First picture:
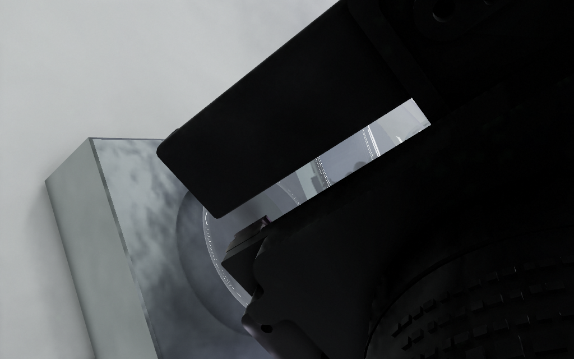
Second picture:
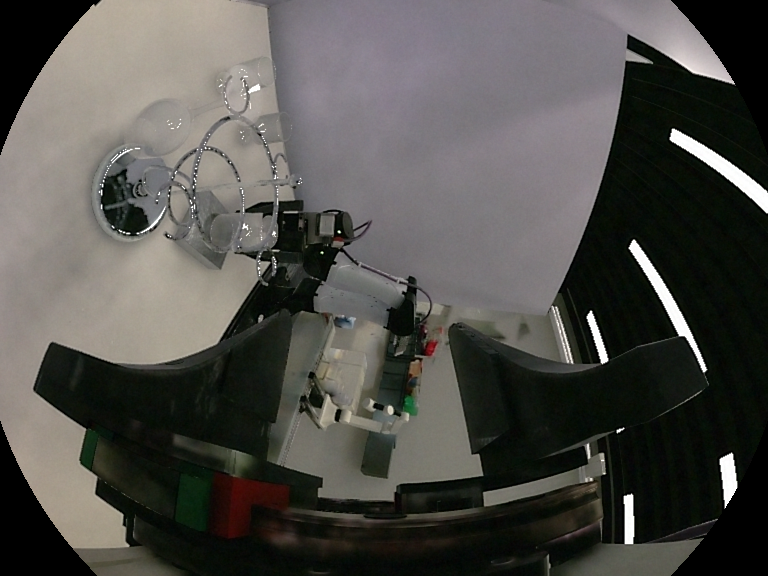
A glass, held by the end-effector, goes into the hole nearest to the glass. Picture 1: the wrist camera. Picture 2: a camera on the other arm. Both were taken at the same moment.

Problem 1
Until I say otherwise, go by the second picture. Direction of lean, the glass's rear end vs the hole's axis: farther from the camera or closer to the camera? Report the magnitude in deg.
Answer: Closer, 1.1°
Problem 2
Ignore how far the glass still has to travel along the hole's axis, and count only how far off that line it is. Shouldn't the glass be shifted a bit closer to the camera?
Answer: Yes
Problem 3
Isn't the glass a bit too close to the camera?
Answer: No
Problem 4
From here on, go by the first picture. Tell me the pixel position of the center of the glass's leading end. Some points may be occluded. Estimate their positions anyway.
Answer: (269, 241)
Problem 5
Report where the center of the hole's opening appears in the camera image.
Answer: (247, 250)
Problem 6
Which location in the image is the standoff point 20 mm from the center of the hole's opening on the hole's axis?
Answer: (279, 233)
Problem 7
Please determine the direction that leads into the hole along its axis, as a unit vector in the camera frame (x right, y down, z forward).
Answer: [-0.71, 0.43, 0.56]
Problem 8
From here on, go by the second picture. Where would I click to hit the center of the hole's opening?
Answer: (215, 231)
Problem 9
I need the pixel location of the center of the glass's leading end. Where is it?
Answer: (222, 232)
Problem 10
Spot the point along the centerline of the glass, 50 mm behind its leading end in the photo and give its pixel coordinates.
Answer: (241, 231)
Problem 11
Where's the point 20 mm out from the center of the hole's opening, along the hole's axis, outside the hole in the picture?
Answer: (222, 231)
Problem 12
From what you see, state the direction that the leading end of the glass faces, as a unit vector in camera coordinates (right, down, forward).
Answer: [-0.98, -0.09, 0.16]
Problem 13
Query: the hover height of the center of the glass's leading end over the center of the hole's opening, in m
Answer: 0.0164 m
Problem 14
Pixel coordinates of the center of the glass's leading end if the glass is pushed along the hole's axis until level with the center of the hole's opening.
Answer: (216, 232)
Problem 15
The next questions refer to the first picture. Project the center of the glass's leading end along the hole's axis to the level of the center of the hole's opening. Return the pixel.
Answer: (242, 255)
